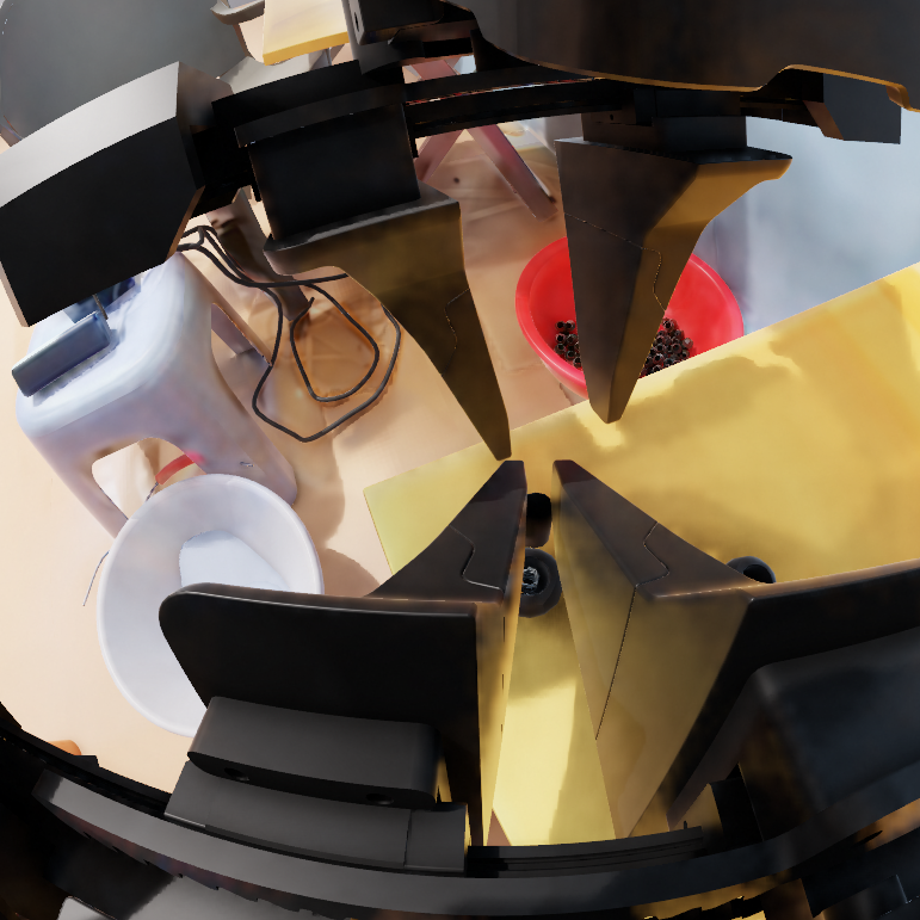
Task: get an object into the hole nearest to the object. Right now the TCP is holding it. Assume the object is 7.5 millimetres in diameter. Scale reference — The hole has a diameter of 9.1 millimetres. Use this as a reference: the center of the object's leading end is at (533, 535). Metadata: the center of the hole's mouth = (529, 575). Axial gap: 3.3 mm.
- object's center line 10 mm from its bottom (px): (536, 512)
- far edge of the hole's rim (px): (532, 557)

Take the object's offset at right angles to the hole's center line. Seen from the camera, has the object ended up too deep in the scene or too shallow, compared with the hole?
Too deep
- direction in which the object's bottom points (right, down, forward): [0.01, 0.70, 0.71]
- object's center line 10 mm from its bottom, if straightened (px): (535, 521)
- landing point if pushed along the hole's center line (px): (532, 539)

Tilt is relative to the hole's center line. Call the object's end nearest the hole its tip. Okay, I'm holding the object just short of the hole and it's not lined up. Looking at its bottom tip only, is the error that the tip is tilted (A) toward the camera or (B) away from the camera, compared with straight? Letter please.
A
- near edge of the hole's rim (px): (526, 594)
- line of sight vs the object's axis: 31°
